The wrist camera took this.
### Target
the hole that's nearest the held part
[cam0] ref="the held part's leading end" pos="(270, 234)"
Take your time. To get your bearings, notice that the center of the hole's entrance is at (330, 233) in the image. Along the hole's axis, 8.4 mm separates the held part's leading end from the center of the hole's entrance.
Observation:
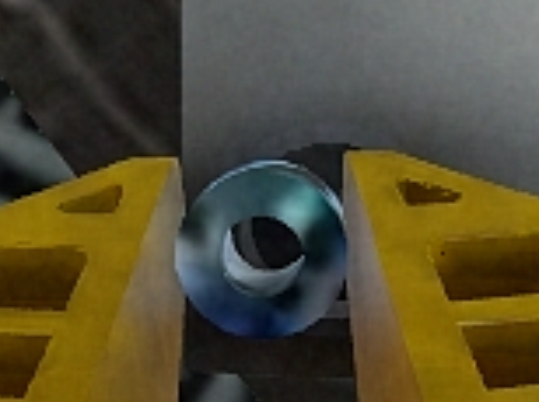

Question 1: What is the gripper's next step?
Tilt the held part's rear end 5° left and 3° toward the bottom of the picture, pivoting on its leading end. Move the held part 6 mm right. Then guide it straight in.
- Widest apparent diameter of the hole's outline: 184 px
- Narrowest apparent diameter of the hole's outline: 174 px
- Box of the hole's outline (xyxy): [239, 143, 422, 318]
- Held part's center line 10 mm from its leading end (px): (263, 251)
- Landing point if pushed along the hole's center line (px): (280, 219)
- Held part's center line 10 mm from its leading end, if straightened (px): (255, 255)
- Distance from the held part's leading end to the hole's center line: 7 mm
